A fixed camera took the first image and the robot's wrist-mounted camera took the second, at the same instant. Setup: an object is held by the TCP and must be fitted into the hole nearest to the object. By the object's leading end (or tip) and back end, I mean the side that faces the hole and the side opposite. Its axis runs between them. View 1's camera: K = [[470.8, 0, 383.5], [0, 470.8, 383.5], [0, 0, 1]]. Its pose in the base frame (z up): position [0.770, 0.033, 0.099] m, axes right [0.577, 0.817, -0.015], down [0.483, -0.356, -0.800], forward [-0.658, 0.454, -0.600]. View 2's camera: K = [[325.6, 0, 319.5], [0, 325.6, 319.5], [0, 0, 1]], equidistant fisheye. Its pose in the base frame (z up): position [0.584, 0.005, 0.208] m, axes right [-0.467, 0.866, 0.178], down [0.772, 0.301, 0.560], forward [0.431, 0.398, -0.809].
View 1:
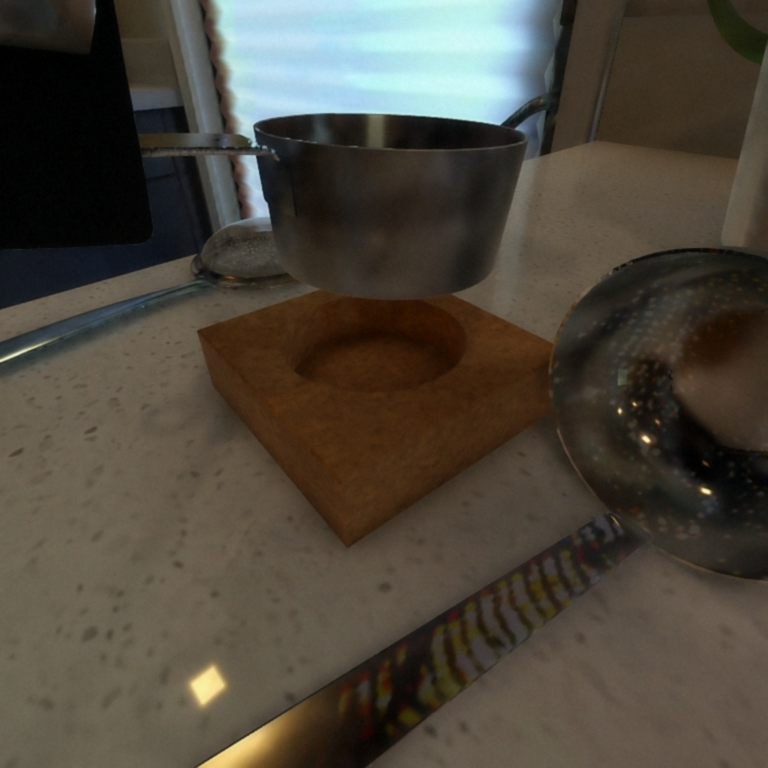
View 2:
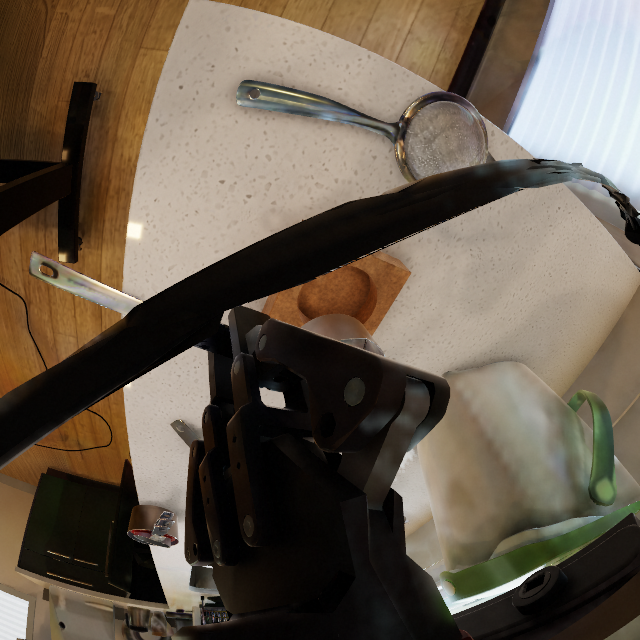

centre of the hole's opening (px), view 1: (373, 336)
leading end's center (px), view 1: (386, 257)
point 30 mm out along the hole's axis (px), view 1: (370, 241)
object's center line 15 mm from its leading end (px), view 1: (388, 191)
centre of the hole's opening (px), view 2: (337, 302)
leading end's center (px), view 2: (328, 346)
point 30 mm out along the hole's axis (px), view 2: (348, 328)
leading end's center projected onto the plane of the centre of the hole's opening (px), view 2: (319, 318)
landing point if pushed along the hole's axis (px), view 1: (387, 366)
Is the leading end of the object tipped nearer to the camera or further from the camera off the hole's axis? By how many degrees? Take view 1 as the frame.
2.1° nearer
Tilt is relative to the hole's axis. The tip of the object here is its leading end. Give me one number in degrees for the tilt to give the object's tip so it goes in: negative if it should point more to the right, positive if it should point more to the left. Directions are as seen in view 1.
-2.8°
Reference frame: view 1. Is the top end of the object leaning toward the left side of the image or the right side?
Right side
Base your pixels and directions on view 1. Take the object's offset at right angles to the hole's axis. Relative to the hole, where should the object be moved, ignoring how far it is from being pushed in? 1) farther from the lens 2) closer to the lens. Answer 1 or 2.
1
